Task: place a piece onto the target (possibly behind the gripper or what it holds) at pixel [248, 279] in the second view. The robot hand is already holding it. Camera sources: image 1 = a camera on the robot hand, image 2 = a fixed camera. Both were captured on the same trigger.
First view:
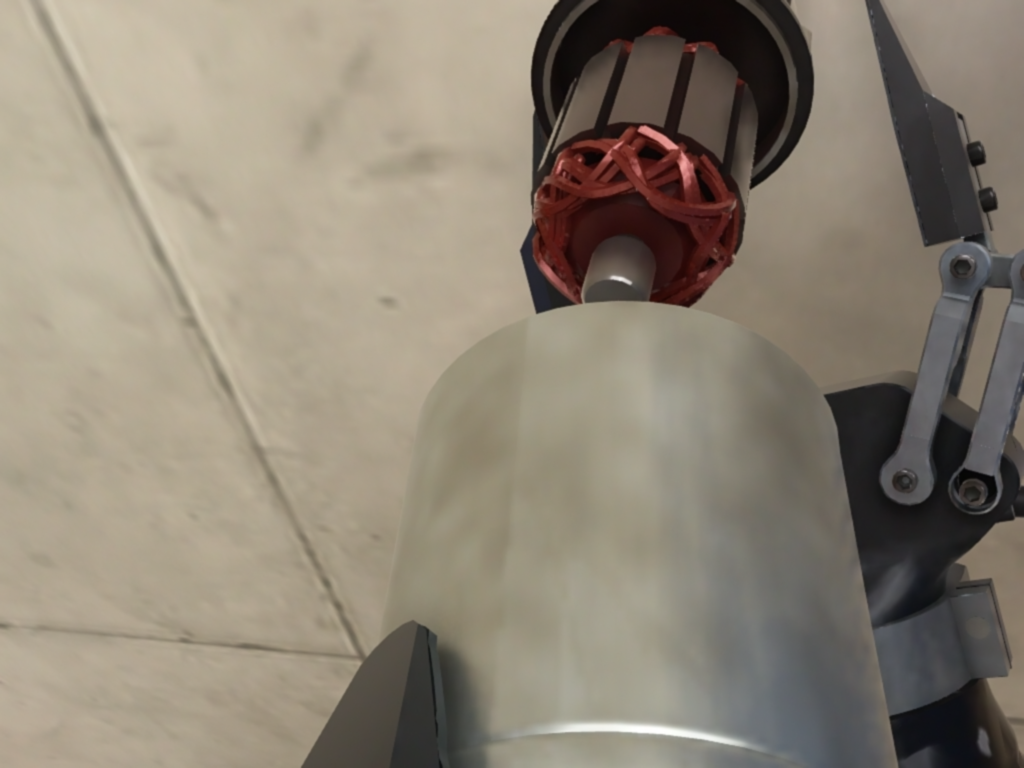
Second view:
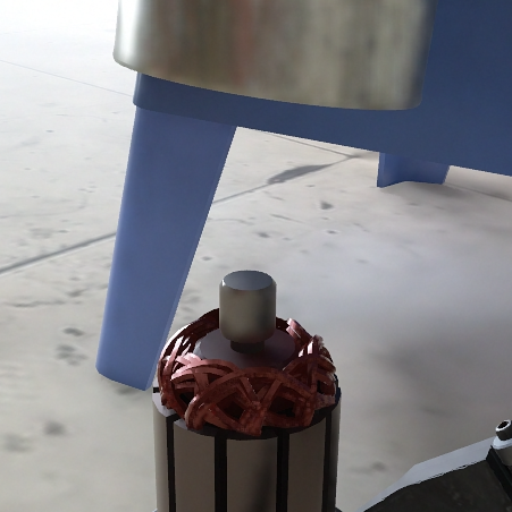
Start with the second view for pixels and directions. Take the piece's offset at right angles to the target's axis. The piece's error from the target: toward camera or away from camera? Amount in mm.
Away from camera, 7.5 mm.

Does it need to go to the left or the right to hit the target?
left

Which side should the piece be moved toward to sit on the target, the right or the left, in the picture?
left

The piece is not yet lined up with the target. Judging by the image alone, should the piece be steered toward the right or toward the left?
Toward the left

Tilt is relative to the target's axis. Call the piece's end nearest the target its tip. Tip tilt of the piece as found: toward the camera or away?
As found, the tip is tilted 6° toward the camera.

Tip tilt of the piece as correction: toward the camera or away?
As correction, the tip should be tilted 6° away from the camera.

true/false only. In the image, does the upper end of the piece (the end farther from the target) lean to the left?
false
